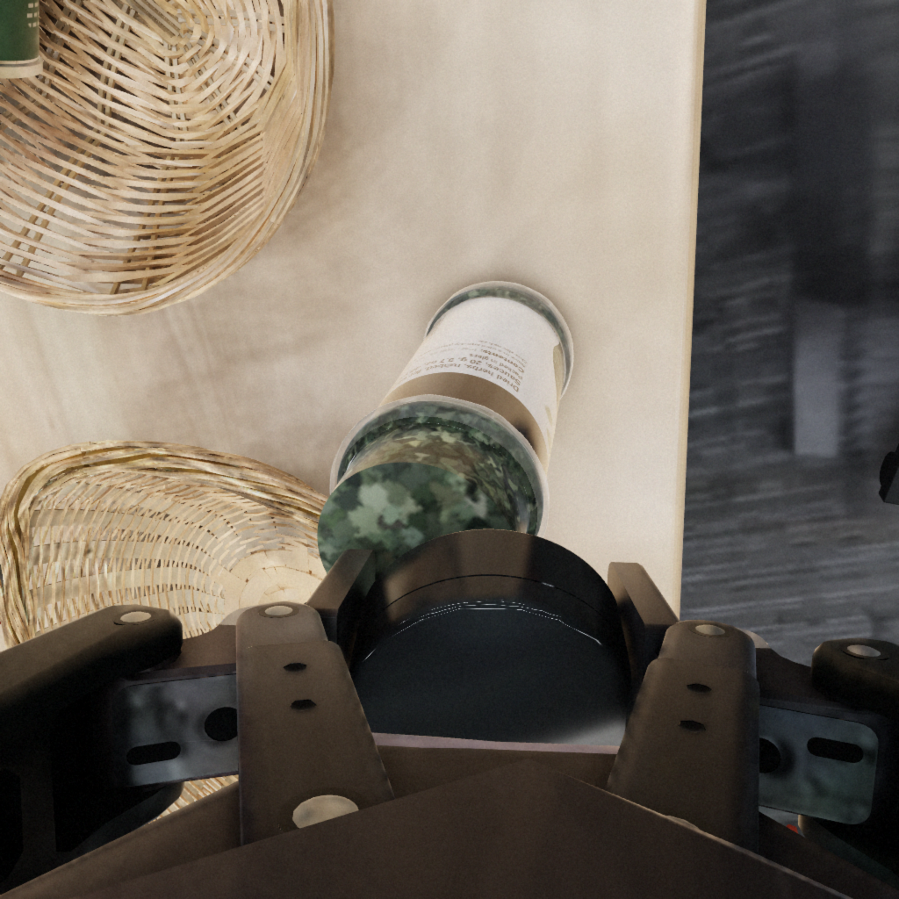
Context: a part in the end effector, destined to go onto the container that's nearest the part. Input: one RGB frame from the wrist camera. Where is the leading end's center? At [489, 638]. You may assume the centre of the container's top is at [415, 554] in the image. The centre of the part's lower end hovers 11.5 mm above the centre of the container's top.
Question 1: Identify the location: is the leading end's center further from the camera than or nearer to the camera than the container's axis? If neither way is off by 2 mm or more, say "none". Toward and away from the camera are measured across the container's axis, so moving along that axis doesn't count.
further
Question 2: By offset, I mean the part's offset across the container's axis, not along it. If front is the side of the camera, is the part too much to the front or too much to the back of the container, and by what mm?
Too much to the back, 5 mm.
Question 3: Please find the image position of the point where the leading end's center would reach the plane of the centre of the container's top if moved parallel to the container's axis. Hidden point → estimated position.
[498, 601]
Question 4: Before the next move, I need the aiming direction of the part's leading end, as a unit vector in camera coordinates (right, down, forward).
[0.04, -0.46, 0.89]
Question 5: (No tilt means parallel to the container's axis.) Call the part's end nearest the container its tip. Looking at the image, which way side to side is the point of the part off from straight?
Left
